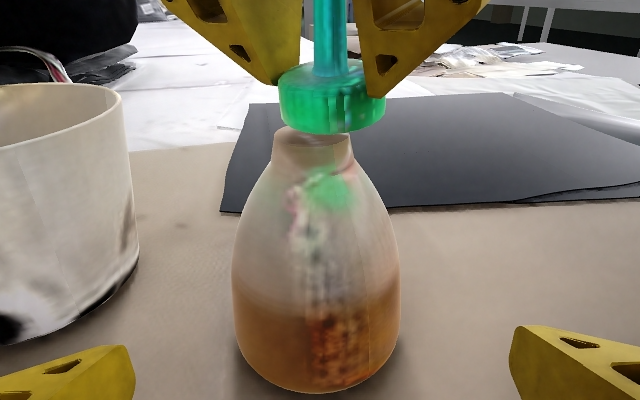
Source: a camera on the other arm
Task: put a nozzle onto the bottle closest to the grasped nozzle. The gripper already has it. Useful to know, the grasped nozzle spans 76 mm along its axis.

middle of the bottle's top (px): [311, 133]
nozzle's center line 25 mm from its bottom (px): [327, 26]
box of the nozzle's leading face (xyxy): [281, 94, 385, 136]
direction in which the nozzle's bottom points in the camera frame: [0.08, 0.81, 0.58]
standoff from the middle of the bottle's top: 7 mm
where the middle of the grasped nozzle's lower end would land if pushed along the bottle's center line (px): [332, 134]
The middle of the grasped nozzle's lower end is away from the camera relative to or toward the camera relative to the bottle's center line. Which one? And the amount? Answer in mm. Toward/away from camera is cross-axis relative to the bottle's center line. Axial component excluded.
toward, 1 mm
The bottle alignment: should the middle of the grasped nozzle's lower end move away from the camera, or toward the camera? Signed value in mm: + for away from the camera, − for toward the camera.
1
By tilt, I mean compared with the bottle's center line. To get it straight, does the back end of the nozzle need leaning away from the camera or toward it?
Away from the camera
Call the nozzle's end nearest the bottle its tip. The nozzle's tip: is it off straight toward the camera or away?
Away, by 6°.
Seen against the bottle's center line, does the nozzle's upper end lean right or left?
left
